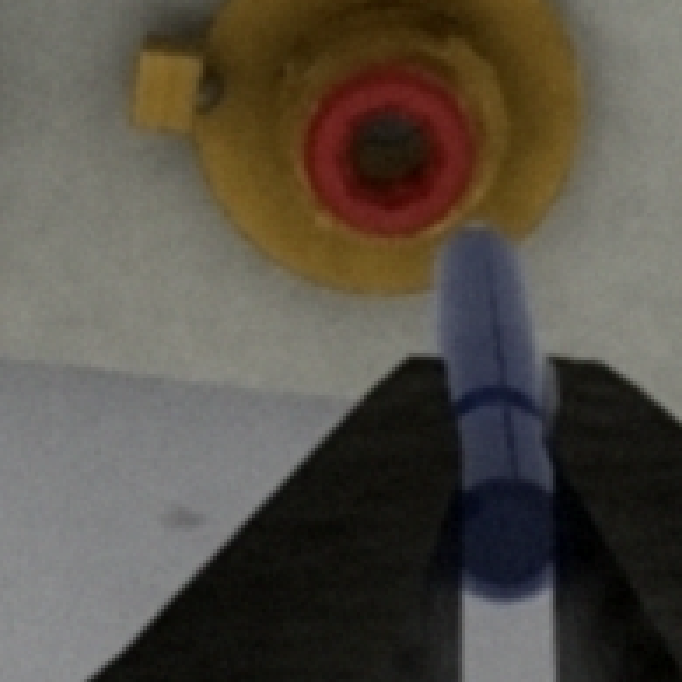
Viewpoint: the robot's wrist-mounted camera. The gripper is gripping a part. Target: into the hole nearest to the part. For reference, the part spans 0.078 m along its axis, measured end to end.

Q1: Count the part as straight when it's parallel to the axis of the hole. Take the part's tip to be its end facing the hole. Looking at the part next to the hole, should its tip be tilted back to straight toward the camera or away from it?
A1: Its tip should be tilted back toward the camera.
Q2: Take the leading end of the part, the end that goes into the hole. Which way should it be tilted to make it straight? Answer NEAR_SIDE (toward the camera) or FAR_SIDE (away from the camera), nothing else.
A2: NEAR_SIDE
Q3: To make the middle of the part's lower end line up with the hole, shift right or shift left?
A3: Left
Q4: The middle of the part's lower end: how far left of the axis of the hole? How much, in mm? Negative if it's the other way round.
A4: -7.4
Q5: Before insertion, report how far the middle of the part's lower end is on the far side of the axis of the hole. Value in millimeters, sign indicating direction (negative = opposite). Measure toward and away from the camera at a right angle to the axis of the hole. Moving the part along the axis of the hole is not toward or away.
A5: 1.7
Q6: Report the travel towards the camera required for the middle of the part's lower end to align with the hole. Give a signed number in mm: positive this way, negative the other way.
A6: 1.7
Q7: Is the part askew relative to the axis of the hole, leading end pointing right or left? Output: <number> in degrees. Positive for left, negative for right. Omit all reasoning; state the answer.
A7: -1.1
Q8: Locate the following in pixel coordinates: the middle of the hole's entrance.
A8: (390, 157)
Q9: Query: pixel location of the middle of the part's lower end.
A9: (475, 240)
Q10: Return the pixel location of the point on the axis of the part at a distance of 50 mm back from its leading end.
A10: (491, 405)
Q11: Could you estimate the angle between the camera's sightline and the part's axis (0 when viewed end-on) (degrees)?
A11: 13.3°
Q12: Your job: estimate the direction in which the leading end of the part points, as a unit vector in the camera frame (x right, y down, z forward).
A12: [-0.04, -0.12, 0.99]
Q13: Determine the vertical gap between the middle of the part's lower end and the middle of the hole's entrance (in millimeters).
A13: 25.6 mm
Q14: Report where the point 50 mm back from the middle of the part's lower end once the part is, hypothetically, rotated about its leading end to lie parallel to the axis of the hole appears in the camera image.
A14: (510, 458)
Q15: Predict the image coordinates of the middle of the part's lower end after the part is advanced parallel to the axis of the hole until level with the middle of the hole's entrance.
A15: (462, 165)
